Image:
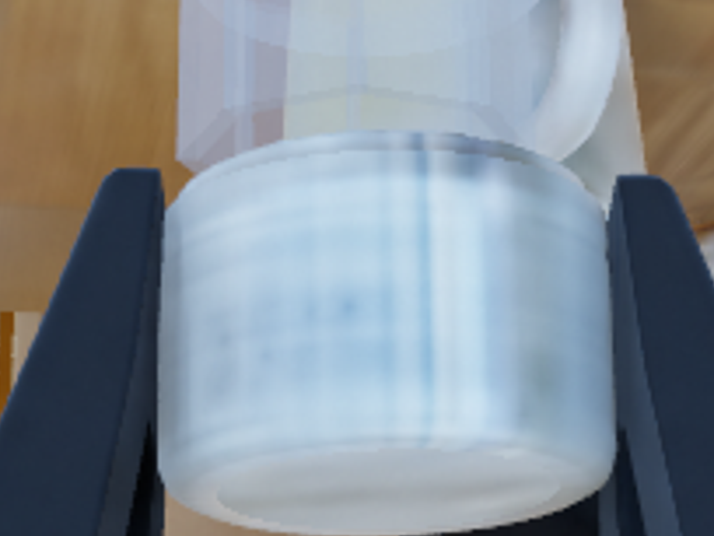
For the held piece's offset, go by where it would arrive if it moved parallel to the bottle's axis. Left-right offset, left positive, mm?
-1.7 mm
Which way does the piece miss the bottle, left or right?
right
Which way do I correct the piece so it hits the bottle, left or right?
left
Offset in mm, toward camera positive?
1.8 mm
